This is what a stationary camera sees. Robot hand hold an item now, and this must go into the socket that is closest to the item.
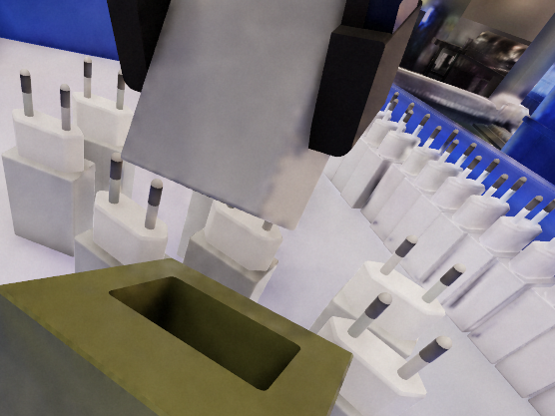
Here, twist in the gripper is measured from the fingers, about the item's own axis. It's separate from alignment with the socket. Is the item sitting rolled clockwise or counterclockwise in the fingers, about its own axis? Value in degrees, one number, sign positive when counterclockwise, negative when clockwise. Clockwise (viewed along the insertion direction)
-8

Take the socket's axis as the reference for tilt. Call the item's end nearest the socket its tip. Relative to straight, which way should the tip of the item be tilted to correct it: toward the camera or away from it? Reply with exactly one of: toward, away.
away

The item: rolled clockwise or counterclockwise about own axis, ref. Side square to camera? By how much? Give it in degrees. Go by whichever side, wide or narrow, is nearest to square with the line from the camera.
clockwise, 34°

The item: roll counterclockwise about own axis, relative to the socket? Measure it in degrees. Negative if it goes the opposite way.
-5

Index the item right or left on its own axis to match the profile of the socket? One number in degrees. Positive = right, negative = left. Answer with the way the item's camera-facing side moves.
+5

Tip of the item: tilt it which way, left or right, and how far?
3° to the right

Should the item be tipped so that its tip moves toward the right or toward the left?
Its tip should move toward the right.

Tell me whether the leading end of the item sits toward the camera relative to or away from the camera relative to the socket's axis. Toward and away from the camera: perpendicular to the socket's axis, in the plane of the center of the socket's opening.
away

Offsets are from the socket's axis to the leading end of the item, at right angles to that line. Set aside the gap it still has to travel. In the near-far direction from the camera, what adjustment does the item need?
Move it nearer the camera.

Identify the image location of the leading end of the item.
(207, 196)

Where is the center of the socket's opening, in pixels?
(208, 320)

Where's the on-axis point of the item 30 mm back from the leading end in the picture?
(263, 54)

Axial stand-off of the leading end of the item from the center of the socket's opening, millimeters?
27 mm

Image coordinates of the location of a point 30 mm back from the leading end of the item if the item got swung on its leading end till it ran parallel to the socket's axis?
(256, 45)

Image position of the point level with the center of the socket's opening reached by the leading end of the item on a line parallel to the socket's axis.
(172, 300)

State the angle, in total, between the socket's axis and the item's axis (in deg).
7°

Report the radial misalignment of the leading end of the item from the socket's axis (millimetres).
11 mm
